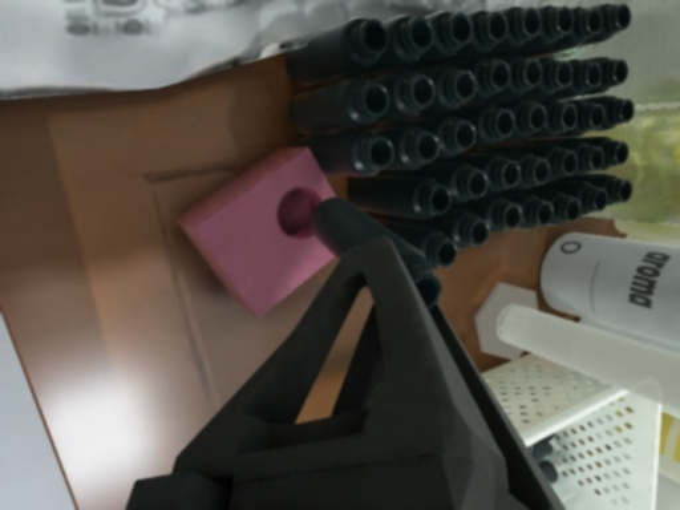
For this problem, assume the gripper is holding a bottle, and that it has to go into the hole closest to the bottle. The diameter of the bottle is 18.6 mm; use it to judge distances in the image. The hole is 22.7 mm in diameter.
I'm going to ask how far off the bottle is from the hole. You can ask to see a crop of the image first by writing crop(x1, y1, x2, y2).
crop(230, 120, 390, 280)
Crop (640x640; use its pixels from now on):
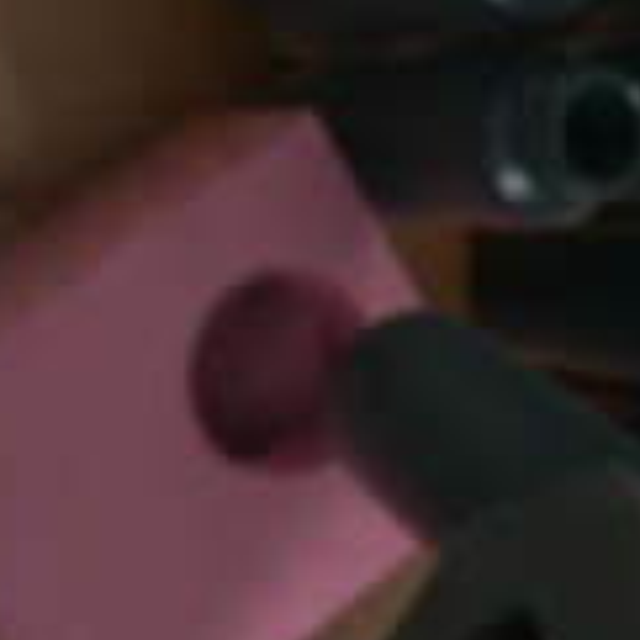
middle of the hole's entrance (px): (285, 373)
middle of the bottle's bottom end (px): (409, 400)
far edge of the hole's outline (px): (377, 392)
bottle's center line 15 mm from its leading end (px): (475, 454)
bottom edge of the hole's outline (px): (264, 477)
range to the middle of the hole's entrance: 21.5 cm
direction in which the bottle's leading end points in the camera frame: [-0.40, -0.38, 0.83]
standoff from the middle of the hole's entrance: 28 mm
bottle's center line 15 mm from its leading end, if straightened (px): (489, 417)
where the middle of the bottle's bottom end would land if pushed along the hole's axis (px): (285, 374)
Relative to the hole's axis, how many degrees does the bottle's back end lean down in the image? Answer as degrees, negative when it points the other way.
14
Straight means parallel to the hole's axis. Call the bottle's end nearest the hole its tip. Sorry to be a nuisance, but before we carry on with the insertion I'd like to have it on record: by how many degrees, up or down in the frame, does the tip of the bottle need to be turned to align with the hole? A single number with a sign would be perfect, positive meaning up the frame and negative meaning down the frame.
-14°
